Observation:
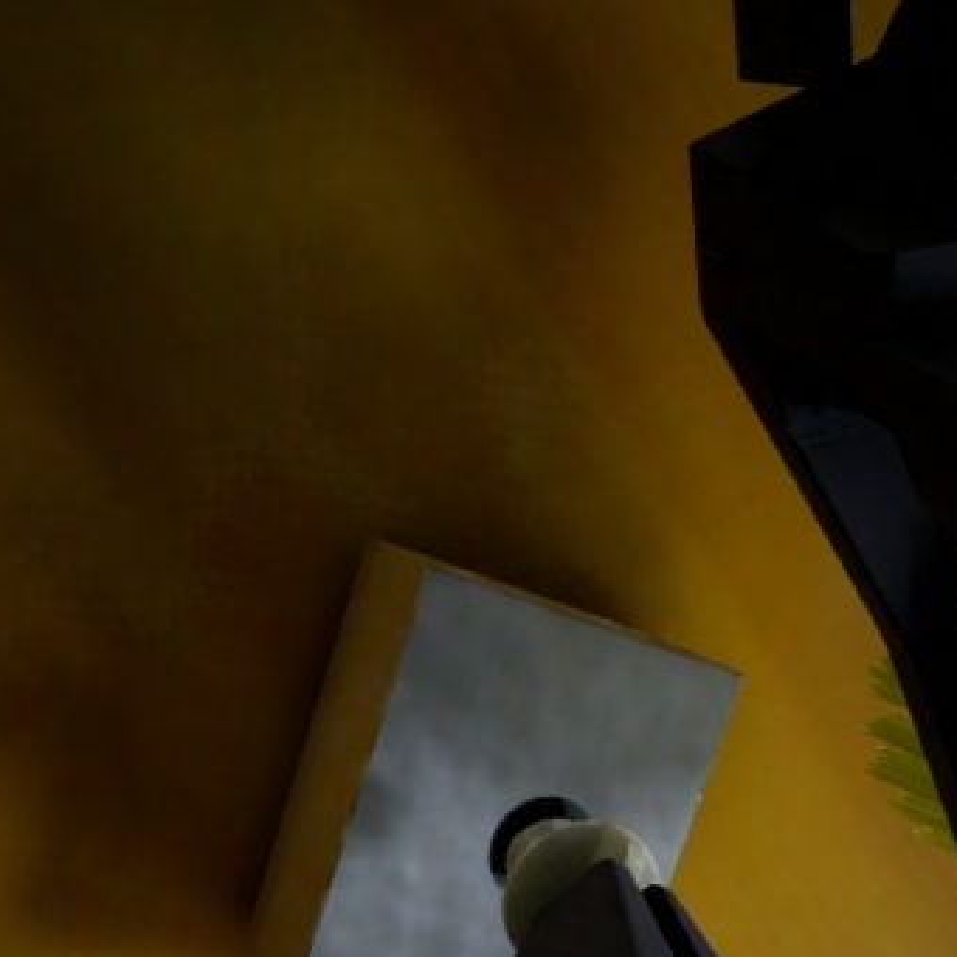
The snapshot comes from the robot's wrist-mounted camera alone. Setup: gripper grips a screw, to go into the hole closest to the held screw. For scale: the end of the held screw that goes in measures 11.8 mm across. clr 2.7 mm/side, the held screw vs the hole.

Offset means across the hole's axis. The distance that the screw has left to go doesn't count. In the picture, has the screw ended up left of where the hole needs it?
Yes
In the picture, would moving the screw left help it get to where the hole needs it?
No
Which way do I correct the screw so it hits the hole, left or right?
right
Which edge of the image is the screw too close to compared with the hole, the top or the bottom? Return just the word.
top
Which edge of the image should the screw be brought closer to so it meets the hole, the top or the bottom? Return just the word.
bottom
